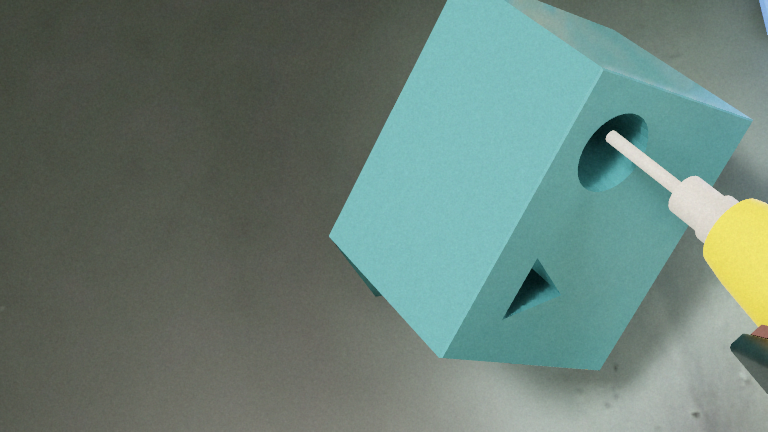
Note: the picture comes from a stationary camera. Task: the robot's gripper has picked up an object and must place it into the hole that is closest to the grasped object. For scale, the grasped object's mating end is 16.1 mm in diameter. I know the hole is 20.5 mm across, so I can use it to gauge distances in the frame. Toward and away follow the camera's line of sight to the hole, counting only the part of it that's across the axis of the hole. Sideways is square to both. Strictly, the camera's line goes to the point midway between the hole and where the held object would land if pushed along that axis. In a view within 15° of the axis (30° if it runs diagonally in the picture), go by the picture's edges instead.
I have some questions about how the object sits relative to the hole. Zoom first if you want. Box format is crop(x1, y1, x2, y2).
crop(458, 20, 768, 330)
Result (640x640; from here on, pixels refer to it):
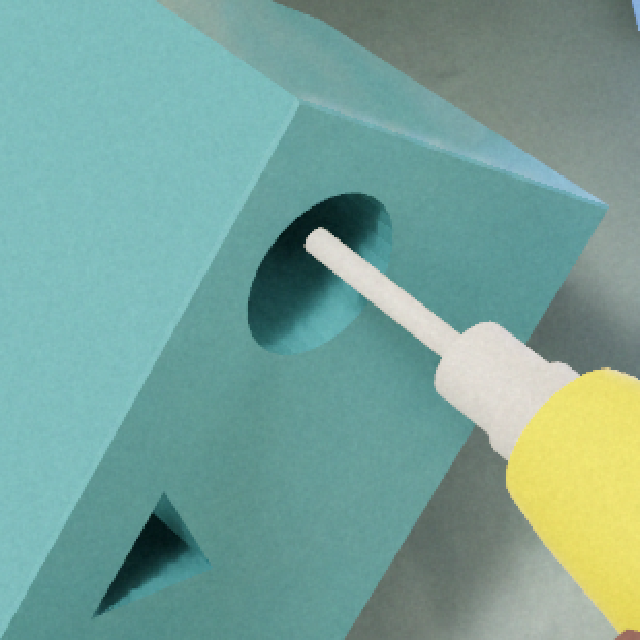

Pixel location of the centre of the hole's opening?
(320, 275)

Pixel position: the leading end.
(315, 240)

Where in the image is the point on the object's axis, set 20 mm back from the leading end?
(442, 338)

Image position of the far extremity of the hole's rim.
(364, 307)

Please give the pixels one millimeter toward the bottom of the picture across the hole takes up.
9.1

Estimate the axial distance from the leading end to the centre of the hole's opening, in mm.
2.1 mm

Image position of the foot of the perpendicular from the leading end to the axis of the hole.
(333, 284)

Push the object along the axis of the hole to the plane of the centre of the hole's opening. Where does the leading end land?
(303, 230)

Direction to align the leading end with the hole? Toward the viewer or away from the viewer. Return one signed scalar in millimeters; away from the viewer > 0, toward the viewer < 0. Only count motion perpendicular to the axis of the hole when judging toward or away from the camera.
7.4

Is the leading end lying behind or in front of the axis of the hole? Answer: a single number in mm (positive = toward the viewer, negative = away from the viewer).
7.4

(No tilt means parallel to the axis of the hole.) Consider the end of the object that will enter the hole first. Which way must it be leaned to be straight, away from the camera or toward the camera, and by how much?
Away from the camera, 3°

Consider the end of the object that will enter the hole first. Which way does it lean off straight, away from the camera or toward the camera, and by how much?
Toward the camera, 3°

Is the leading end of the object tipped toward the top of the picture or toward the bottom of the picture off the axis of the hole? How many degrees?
up, 1°

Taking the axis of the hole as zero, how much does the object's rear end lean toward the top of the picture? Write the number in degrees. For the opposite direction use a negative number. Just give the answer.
-1

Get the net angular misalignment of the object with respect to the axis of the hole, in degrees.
3°
